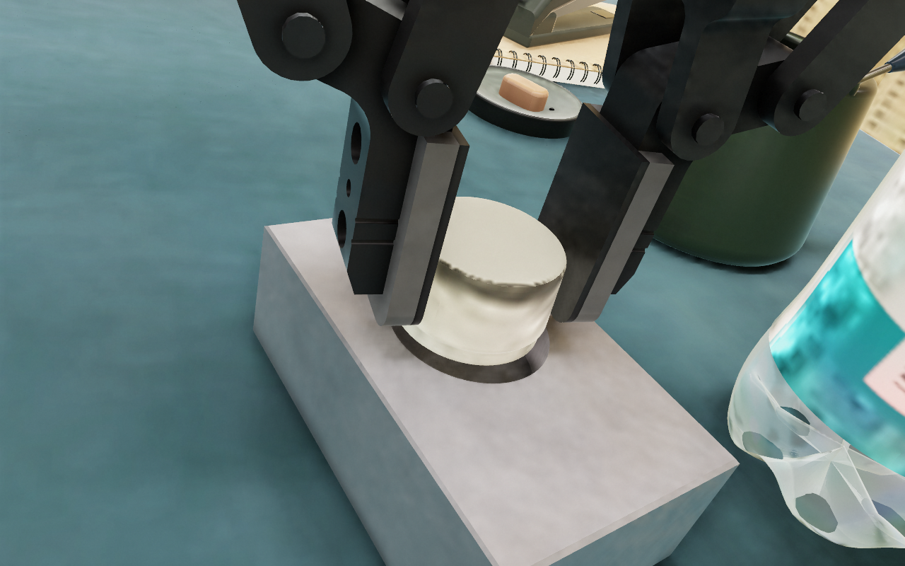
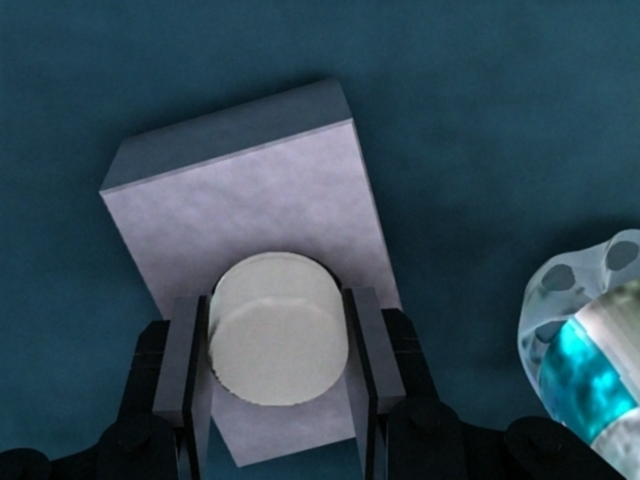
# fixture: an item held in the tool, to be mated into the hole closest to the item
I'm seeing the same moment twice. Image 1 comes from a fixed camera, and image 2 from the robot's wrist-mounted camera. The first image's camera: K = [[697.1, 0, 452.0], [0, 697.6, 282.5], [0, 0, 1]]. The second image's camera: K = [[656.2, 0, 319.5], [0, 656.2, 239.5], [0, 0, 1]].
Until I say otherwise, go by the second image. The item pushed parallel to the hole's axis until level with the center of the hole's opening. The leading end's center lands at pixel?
(276, 303)

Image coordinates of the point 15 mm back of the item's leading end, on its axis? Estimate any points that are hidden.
(278, 345)

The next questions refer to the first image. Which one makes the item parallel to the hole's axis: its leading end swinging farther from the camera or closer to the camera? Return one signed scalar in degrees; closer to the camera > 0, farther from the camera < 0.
0.0

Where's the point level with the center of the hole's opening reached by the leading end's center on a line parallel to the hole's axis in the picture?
(465, 316)

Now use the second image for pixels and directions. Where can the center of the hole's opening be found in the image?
(278, 310)

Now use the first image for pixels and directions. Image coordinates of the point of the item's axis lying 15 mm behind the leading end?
(485, 253)

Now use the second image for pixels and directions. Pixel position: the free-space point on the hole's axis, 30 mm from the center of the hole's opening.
(283, 400)

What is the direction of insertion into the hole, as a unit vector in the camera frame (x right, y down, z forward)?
[-0.09, -0.50, 0.86]

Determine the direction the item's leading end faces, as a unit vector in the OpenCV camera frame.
[-0.08, -0.50, 0.86]

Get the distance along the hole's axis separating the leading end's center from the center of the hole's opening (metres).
0.0006 m

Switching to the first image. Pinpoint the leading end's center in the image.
(466, 313)

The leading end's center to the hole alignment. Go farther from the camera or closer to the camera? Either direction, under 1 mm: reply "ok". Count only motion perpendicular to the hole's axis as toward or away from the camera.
closer

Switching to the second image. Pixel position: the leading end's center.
(276, 305)

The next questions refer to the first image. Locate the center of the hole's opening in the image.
(470, 322)
